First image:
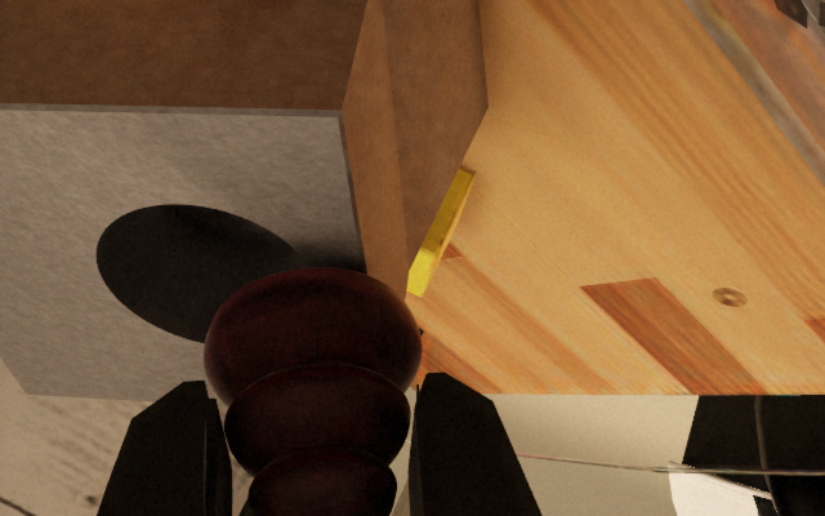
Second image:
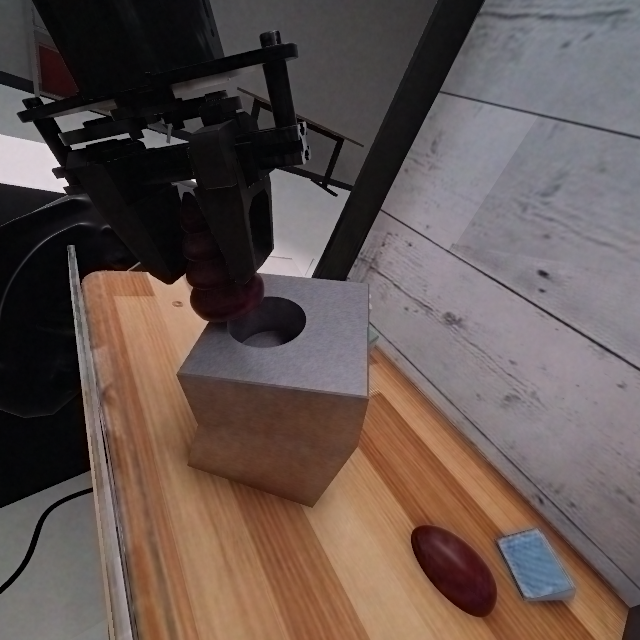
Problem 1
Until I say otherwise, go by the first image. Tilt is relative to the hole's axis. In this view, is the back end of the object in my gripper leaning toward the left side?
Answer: No
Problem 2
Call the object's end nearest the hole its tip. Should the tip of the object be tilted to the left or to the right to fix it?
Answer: The tip should be tilted to the right.
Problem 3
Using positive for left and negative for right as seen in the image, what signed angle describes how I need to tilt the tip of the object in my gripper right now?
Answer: -13°
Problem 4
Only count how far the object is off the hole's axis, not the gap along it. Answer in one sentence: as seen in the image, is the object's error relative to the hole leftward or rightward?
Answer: Its error is rightward.
